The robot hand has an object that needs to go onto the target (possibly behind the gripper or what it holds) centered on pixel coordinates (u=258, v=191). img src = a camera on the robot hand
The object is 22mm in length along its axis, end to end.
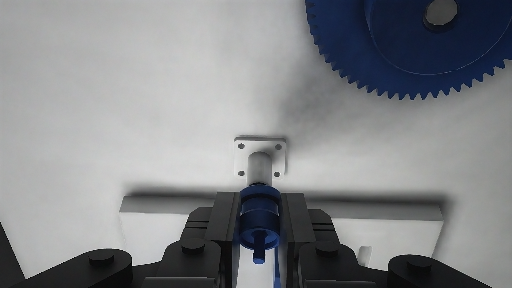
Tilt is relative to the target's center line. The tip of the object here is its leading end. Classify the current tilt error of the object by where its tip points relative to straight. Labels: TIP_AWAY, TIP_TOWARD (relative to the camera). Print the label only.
TIP_TOWARD

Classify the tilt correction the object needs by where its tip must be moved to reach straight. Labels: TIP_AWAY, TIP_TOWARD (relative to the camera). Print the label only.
TIP_AWAY

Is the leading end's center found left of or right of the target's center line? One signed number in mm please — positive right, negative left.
0.5
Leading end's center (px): (260, 197)
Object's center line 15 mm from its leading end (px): (259, 239)
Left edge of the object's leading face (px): (237, 197)
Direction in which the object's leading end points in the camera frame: [0.02, -0.75, 0.66]
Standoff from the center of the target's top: 2.9 mm
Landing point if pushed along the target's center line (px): (260, 191)
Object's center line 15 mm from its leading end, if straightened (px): (259, 234)
